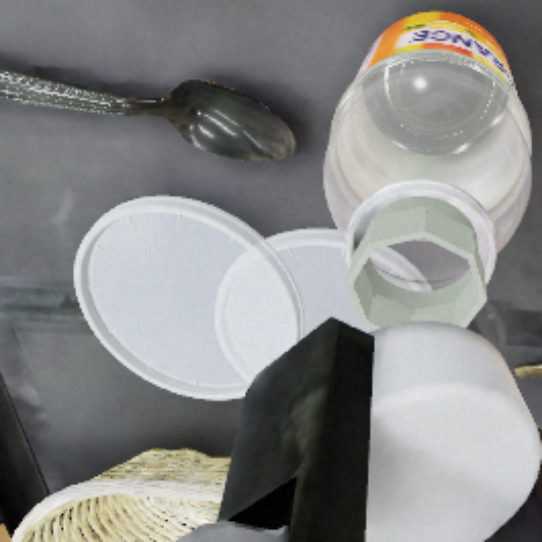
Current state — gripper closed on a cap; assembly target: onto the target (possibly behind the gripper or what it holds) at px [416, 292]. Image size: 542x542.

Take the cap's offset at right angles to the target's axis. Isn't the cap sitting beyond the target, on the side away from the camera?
No
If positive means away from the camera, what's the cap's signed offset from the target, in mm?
-1.7 mm
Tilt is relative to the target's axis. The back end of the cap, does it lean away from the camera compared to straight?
No
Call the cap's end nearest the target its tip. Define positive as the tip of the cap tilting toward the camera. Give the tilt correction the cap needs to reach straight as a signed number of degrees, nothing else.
4
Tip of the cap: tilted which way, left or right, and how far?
16° to the left
